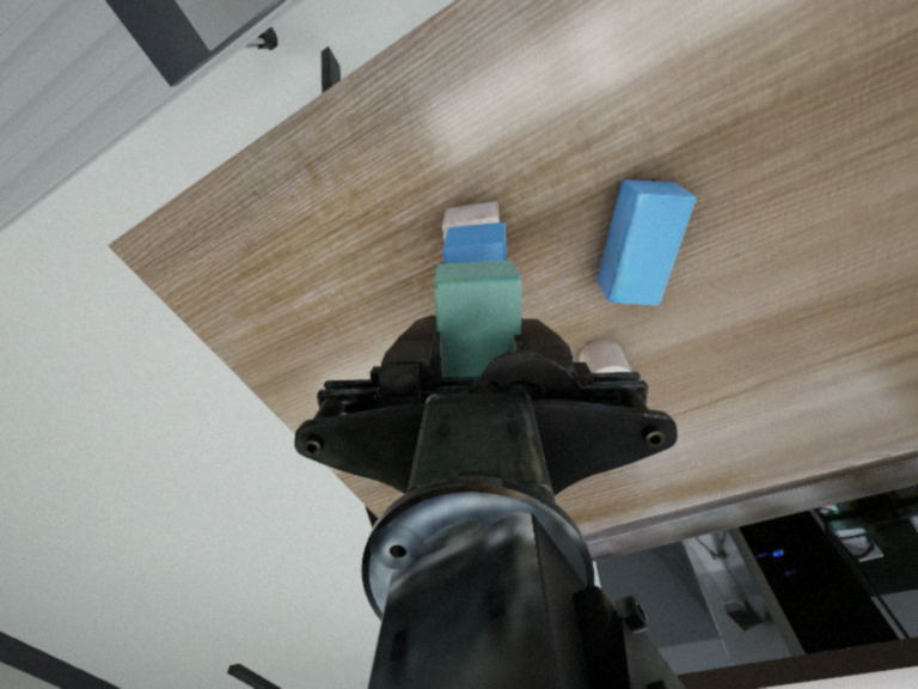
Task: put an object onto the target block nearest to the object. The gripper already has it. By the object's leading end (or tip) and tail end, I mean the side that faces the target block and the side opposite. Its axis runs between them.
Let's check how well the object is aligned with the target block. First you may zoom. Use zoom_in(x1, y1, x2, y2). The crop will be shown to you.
zoom_in(370, 130, 690, 450)
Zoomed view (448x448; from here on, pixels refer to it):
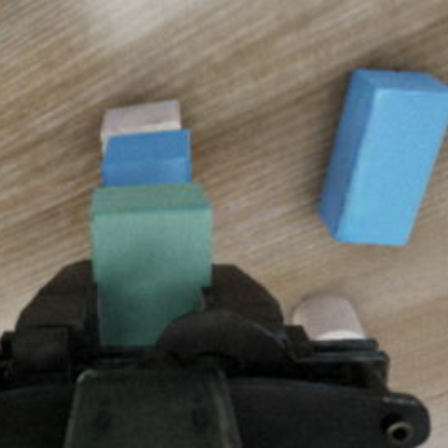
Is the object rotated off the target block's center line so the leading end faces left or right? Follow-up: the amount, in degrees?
0.8 deg left
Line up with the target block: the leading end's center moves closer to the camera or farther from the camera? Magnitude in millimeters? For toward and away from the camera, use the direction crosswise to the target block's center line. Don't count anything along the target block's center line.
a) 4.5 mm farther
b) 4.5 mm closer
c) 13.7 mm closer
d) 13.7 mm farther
a
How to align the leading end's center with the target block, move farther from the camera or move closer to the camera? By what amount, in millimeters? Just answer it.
4.5 mm farther
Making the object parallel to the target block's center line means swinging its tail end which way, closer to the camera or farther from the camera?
farther
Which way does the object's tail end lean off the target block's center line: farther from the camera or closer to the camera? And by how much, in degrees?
10.9 deg closer
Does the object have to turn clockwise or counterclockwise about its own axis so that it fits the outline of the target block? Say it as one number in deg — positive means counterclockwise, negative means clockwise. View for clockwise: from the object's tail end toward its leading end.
+2.8
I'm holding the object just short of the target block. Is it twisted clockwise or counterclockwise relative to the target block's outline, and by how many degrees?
Clockwise, 2.8 degrees.
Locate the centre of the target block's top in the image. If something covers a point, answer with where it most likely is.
(152,244)
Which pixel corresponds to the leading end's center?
(150,285)
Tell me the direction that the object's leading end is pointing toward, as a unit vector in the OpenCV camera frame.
[0.04, -0.38, 0.92]
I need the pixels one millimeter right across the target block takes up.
2.8
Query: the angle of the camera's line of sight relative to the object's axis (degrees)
21.1
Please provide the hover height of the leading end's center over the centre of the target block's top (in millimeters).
34.2
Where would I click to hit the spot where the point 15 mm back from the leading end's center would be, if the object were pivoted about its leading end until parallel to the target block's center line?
(149,313)
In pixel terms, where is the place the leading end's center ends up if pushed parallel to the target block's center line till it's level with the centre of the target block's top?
(152,233)
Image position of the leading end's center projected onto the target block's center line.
(150,297)
